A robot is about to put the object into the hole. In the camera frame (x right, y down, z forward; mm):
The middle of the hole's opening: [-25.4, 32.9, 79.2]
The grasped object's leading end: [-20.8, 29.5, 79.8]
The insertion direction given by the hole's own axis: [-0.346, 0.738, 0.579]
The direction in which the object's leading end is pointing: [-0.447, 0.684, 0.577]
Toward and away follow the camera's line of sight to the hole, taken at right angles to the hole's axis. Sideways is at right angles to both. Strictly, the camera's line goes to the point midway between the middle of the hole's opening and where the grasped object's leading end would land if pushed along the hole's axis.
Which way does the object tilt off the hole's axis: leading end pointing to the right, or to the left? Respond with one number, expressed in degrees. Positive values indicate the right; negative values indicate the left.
-6
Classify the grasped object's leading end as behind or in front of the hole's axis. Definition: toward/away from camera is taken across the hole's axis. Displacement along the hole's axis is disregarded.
behind
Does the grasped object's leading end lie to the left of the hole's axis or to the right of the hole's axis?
right
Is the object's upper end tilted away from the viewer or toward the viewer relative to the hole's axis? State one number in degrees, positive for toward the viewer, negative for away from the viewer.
1
